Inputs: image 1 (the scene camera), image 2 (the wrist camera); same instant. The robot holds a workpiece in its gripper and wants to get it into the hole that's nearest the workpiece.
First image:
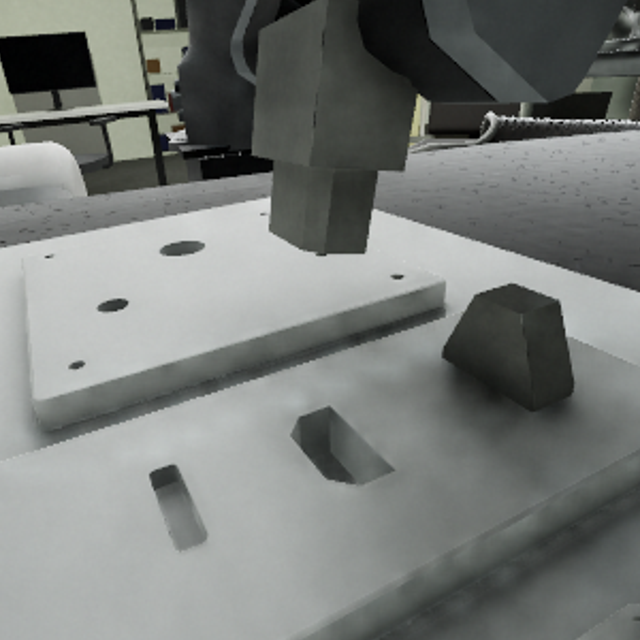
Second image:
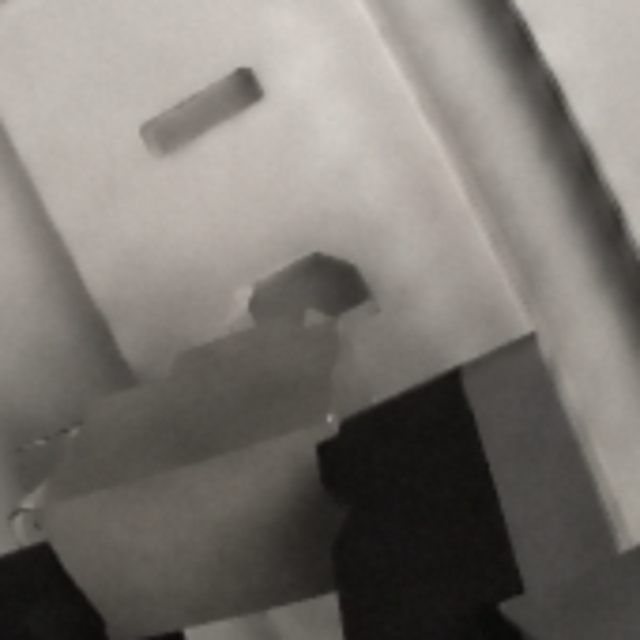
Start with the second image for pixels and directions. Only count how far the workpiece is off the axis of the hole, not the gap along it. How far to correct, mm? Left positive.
4 mm
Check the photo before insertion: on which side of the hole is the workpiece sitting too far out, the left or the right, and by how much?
The right, 4 mm
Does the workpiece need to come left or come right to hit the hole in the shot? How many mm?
Left, 4 mm
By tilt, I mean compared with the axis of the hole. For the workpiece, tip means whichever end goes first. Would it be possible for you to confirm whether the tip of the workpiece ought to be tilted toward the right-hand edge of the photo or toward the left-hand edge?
It ought to be tilted toward the right-hand edge.
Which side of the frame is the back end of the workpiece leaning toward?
Right
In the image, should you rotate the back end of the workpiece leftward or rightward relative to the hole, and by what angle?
Leftward, 7.0°
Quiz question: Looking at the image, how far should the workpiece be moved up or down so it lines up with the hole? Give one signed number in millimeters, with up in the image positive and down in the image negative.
-3 mm
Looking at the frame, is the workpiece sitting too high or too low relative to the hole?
Too high
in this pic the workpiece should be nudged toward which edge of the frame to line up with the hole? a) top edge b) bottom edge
b
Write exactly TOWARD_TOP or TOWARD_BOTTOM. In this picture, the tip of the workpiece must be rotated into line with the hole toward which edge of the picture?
TOWARD_BOTTOM
